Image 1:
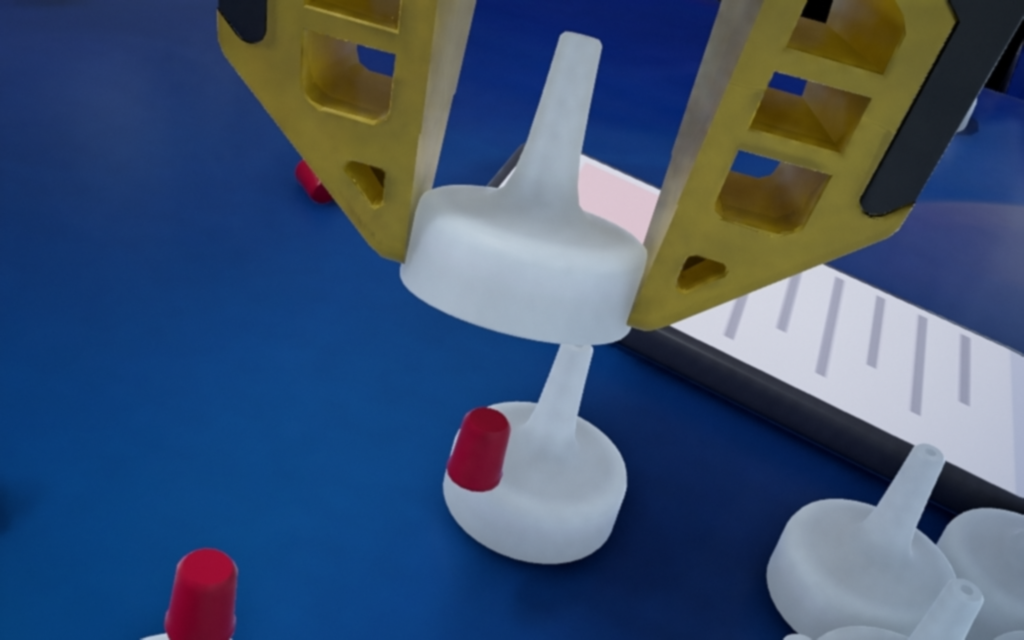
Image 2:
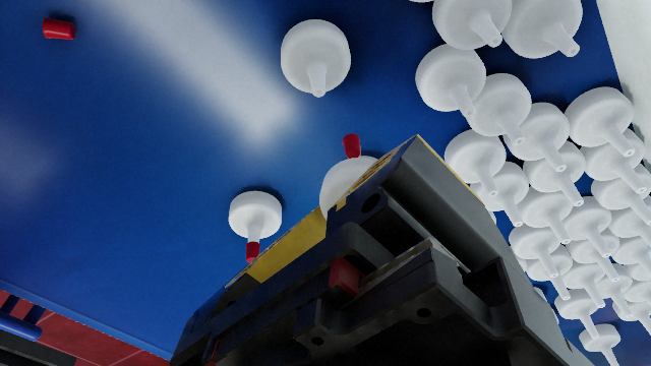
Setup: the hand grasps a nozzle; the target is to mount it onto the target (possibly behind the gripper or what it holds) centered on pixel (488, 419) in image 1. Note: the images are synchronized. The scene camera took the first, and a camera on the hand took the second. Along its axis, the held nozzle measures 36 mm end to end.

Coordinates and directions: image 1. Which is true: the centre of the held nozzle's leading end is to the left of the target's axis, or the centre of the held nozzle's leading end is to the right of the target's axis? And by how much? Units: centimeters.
0.10 cm left
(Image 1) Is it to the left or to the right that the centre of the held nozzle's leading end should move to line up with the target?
Right
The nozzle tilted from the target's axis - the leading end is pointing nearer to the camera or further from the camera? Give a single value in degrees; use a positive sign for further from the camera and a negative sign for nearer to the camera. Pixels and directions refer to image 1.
-15
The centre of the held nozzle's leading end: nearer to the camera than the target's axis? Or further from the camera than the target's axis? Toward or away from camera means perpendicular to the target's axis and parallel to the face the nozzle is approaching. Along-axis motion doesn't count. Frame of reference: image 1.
Nearer
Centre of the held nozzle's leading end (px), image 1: [515, 298]
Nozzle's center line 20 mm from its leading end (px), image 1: [551, 157]
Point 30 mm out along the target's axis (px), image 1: [537, 246]
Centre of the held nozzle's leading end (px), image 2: [360, 190]
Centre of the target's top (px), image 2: [353, 154]
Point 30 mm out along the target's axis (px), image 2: [361, 200]
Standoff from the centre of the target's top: 2.22 cm
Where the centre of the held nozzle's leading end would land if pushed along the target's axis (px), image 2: [354, 157]
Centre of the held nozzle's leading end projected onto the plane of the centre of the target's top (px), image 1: [480, 424]
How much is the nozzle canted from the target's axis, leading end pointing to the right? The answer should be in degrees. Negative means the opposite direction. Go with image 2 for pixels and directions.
10
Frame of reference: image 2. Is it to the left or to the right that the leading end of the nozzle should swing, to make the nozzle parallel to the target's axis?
Left
